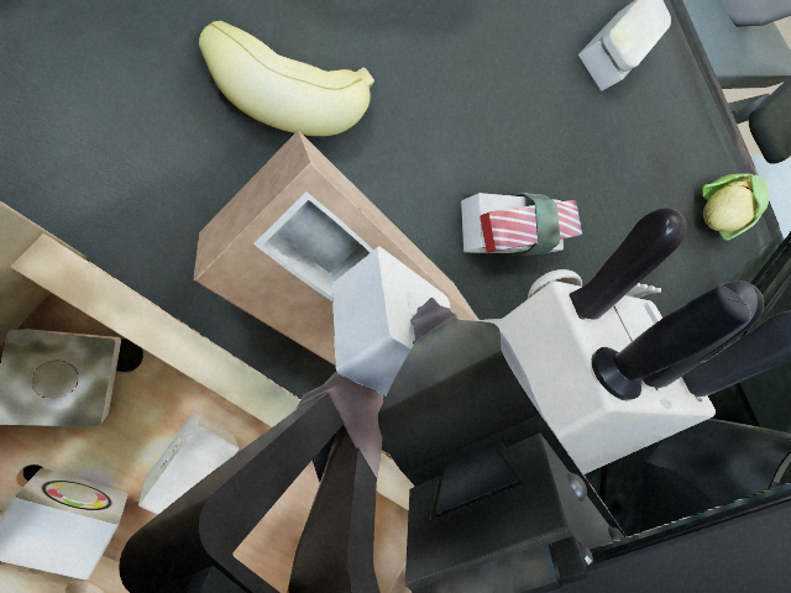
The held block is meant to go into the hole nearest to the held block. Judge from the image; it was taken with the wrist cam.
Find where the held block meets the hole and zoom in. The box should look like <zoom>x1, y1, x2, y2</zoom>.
<zoom>140, 10, 540, 410</zoom>
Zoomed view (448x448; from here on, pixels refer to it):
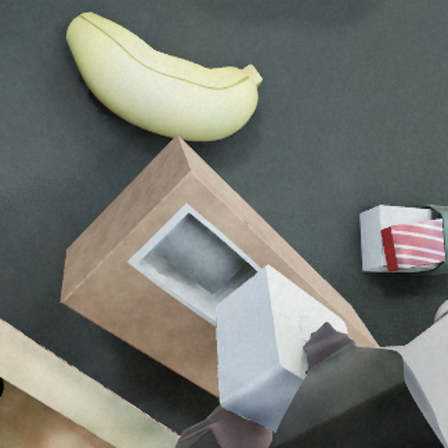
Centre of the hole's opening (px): [207, 273]
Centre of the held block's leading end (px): [282, 312]
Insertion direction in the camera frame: [-0.28, -0.57, 0.77]
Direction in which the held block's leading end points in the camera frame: [-0.12, -0.73, 0.68]
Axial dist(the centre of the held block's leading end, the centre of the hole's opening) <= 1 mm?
No
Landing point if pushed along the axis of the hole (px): [261, 268]
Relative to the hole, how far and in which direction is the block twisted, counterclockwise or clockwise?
It's twisted 4° counterclockwise.
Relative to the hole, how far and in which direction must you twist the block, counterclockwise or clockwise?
Twist it 4° clockwise.
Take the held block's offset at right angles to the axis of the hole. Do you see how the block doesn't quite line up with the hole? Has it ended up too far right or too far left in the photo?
It's ended up too far right.
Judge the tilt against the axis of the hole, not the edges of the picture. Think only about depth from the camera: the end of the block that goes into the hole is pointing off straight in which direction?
Toward the camera
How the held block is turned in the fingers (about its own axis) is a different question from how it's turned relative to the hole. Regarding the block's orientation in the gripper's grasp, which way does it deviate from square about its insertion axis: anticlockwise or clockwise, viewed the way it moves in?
Anticlockwise
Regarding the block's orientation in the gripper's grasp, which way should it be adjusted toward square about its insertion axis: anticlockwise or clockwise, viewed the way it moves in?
Clockwise
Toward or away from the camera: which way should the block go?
Toward the camera
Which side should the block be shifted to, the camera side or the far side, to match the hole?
The camera side, 6.0 mm.
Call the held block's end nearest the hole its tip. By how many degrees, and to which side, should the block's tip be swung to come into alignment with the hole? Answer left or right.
11 degrees, left
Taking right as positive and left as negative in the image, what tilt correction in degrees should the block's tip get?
-11°
